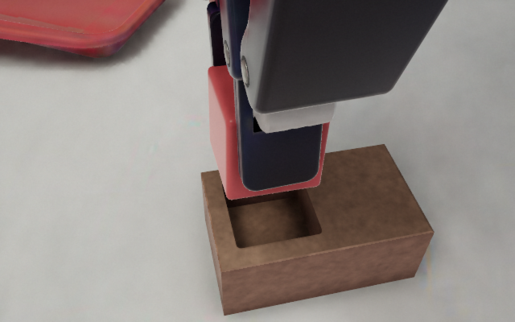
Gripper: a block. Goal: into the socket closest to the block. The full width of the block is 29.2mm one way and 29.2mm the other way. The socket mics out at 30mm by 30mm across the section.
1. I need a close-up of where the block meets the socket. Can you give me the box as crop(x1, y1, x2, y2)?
crop(150, 102, 370, 322)
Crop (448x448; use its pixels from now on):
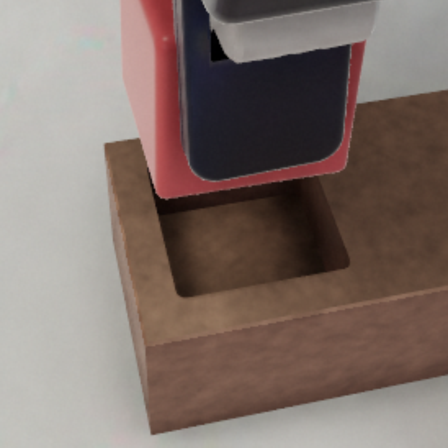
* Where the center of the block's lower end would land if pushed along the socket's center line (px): (226, 220)
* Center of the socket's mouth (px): (244, 213)
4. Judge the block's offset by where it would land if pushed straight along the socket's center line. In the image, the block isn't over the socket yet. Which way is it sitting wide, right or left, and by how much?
Left, 3 mm
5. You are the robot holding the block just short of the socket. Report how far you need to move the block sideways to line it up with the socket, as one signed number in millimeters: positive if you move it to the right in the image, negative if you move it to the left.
+3 mm
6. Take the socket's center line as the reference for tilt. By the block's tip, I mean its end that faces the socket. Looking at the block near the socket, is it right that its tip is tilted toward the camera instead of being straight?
Yes
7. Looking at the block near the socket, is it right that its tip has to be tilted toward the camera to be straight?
No
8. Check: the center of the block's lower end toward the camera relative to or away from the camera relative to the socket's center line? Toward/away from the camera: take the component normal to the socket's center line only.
Toward
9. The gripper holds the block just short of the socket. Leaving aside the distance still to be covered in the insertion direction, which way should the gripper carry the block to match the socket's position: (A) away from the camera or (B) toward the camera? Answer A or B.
A
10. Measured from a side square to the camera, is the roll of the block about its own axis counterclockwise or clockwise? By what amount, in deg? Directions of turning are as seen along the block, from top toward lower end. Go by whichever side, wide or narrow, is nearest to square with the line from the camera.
Counterclockwise, 17.2°
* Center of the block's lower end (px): (229, 124)
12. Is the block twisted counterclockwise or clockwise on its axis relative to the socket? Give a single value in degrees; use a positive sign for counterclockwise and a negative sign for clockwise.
1.5
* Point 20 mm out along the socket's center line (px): (249, 135)
